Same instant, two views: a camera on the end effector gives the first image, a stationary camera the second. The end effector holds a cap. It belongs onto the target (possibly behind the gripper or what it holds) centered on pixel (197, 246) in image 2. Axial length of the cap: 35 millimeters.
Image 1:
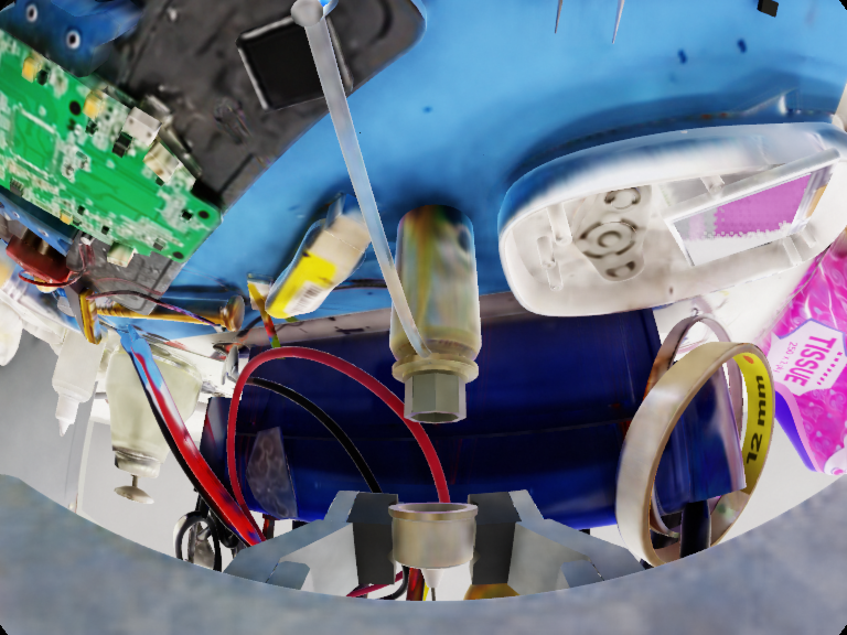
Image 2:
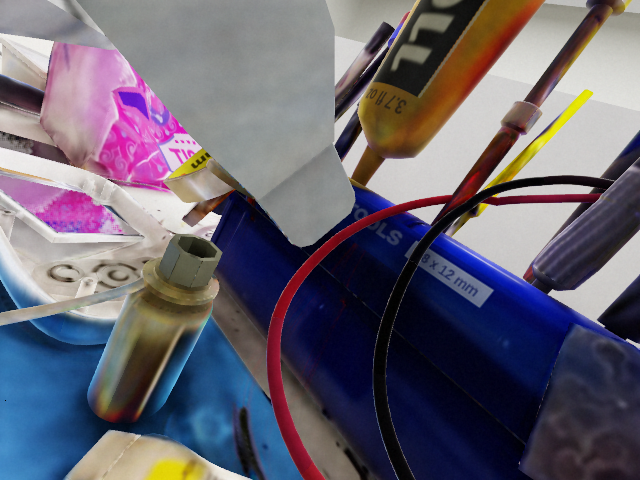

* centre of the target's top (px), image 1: (435, 417)
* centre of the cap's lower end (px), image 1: (433, 507)
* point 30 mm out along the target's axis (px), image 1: (433, 552)
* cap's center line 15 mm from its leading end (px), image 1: (432, 569)
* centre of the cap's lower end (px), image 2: (242, 185)
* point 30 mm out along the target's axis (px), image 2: (245, 143)
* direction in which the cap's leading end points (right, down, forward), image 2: [-0.55, 0.82, 0.18]
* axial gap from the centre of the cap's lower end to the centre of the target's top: 20 mm
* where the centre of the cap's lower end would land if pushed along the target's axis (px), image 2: (211, 250)
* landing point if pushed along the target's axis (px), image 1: (434, 421)
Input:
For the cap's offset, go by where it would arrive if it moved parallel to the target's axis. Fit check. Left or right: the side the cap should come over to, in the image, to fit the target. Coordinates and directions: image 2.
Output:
Left
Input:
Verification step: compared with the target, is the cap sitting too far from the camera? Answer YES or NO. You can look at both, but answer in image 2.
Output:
YES
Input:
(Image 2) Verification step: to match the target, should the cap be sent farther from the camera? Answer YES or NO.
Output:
NO
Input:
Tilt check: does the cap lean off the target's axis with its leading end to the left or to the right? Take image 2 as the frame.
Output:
left
